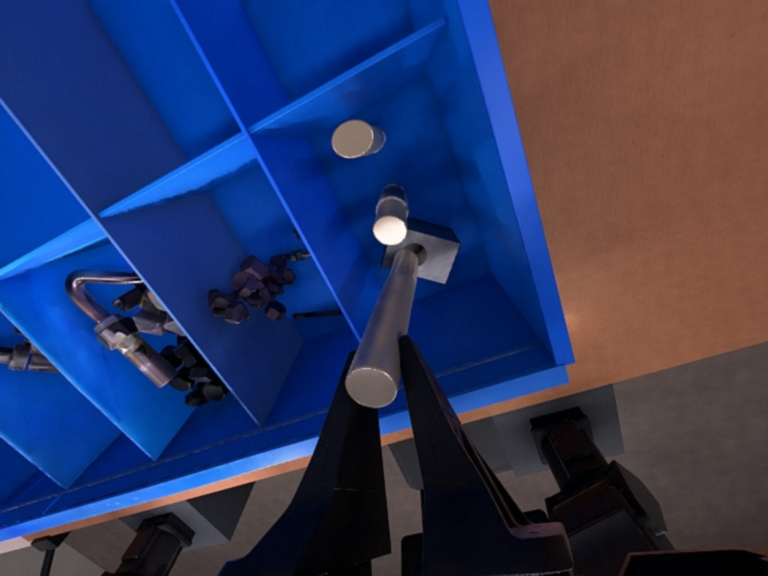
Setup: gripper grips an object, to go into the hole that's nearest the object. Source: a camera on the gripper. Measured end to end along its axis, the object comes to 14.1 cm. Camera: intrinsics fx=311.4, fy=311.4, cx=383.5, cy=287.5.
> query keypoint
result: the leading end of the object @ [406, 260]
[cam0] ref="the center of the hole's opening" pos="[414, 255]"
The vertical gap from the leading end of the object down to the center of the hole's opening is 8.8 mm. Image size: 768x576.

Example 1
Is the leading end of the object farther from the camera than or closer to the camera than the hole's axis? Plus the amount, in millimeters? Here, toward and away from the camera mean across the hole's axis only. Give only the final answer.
0.5 mm farther
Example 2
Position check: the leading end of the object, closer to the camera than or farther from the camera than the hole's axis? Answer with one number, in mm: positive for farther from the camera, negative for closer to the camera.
0.5
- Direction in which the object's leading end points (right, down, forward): [0.15, -0.40, 0.91]
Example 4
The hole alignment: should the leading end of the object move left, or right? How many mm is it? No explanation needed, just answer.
6.4 mm right
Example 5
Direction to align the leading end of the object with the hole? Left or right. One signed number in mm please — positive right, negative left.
6.4
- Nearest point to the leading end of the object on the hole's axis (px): [414, 258]
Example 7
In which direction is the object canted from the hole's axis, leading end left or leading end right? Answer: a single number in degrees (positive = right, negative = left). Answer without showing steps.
6
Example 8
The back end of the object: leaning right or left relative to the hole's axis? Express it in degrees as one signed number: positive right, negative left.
-6
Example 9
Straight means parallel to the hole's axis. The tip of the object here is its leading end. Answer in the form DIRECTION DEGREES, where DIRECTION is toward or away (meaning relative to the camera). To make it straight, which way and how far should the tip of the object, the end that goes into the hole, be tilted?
toward 2
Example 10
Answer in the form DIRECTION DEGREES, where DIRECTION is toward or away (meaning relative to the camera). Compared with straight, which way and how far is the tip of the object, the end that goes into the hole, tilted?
away 2
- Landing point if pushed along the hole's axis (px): [406, 256]
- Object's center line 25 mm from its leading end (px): [403, 271]
